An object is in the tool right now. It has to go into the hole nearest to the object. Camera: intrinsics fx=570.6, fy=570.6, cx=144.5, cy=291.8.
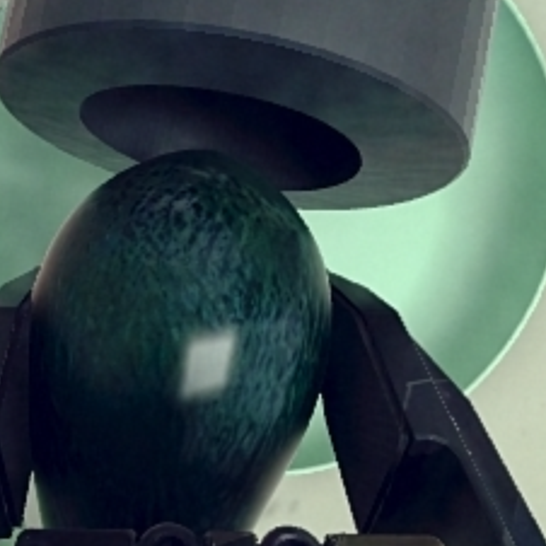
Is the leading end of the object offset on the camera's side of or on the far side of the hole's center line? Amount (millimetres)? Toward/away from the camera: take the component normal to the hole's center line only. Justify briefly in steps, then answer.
Leading end at (213, 153), hole at (216, 148)
Gap along the axis ≈ 2.9 mm
Pushed straight in, it lands at (216, 139)
Its miss has a component of 8.5 px towards the camera
Scale that way ≈ 1.6 px/mm
Offset = 8.5 / 1.6 = 5.3 mm
So: Camera's side, 5.3 mm
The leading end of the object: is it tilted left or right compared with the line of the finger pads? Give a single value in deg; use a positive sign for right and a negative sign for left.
+11
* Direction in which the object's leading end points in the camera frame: [0.21, -0.98, 0.05]
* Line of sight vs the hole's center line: 72°
